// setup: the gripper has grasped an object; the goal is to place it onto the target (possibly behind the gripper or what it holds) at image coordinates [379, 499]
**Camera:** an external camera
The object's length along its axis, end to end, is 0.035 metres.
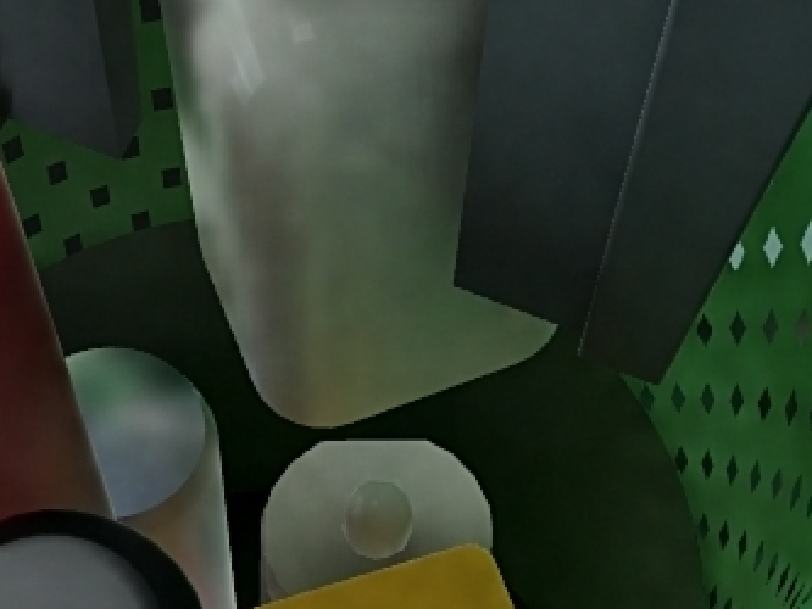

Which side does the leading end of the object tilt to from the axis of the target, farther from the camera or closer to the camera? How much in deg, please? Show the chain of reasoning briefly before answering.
If it were straight, the object would be seen about 34° from end-on
It's seen about 30° from end-on
Its tail end leans 34 - 30 = 4° closer to the camera, so its leading end points farther from the camera
Answer: Farther, 4°

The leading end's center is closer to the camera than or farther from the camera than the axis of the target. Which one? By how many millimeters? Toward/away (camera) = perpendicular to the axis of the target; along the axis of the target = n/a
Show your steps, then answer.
Leading end at [379, 268], target at [379, 499]
Gap along the axis ≈ 36.5 mm
Pushed straight on, it lands at [364, 512]
Its miss has a component of 13.6 px closer to the camera
Scale that way ≈ 10.33 px/mm
Offset = 13.6 / 10.33 = 1.3 mm
Answer: Closer, 1.3 mm

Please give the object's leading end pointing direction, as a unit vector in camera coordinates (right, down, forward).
[0.06, 0.28, 0.96]

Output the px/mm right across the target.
11.5
